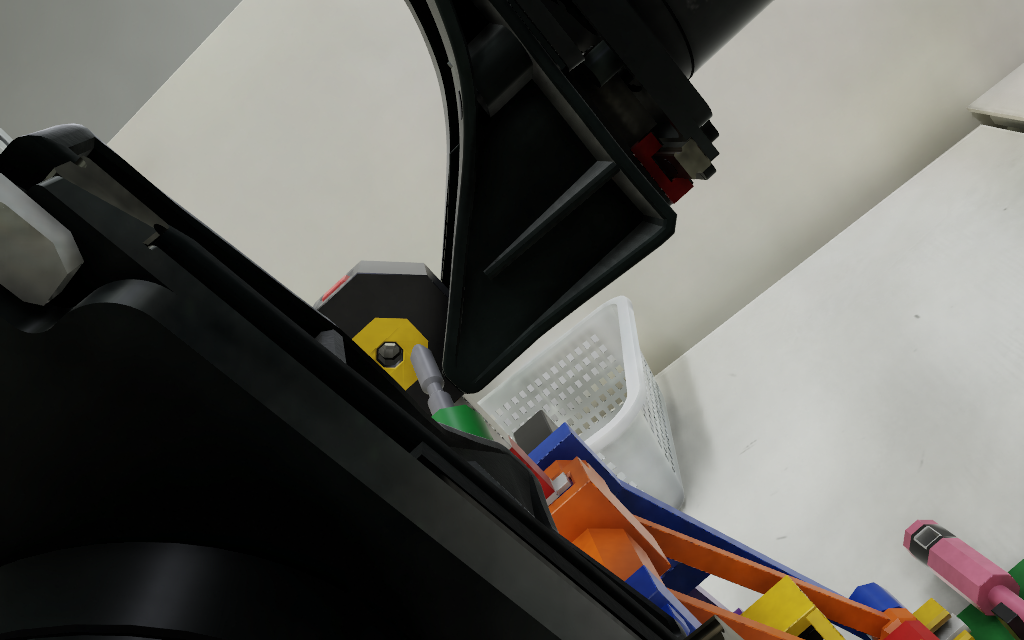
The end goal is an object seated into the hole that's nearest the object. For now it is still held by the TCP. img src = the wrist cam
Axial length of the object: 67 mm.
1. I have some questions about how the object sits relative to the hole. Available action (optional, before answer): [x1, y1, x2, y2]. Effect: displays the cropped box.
[330, 220, 510, 400]
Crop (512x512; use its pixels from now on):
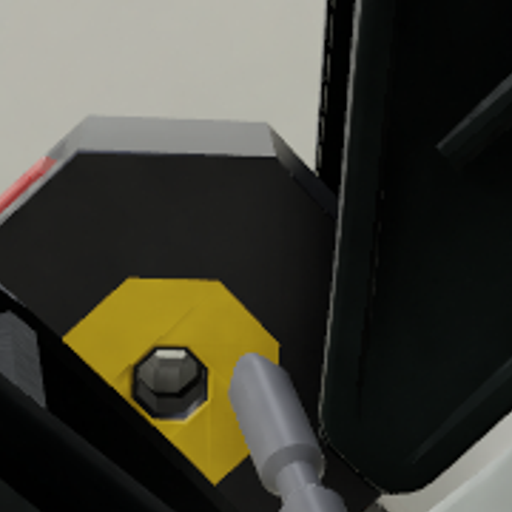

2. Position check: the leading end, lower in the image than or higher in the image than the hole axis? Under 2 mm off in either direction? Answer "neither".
Higher

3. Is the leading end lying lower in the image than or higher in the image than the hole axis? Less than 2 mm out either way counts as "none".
Higher

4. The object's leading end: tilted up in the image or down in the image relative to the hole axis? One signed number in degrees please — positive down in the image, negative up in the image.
-24

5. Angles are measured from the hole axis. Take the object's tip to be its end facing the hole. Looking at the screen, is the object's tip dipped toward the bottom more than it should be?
No

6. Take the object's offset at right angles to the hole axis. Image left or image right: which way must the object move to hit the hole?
Image left

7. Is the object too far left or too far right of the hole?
right

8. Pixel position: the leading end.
(249,364)

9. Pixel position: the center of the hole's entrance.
(170,383)

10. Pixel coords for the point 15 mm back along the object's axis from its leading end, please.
(289,461)

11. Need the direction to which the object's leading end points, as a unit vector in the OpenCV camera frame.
[-0.33, -0.56, 0.76]

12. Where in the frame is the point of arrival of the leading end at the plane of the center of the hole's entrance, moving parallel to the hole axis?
(242,320)

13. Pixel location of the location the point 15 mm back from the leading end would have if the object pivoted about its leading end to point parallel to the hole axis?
(254,401)

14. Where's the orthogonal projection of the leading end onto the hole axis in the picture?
(170,432)
